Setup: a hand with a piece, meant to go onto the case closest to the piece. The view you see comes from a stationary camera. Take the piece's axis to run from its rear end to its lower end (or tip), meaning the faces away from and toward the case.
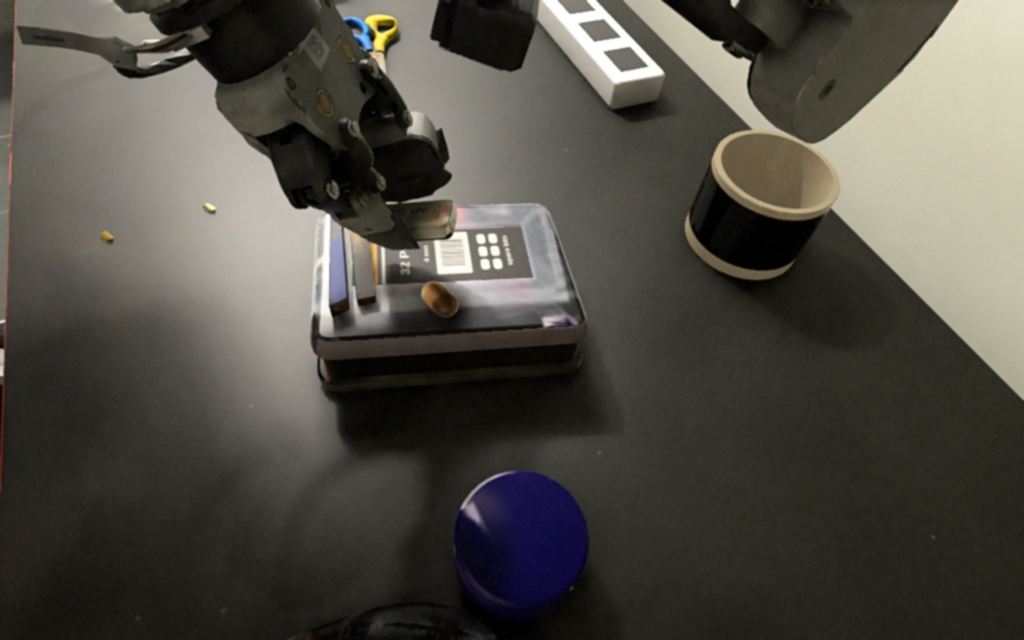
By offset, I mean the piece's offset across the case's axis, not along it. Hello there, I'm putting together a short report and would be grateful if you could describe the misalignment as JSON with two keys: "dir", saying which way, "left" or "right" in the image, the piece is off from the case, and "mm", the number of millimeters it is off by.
{"dir": "left", "mm": 20}

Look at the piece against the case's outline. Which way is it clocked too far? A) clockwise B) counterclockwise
A

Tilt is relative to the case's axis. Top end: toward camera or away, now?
away

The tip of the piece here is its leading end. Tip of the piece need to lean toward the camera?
No

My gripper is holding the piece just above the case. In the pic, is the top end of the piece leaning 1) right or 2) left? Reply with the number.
2

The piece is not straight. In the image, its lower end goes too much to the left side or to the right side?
right

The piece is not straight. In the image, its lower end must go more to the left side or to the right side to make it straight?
left
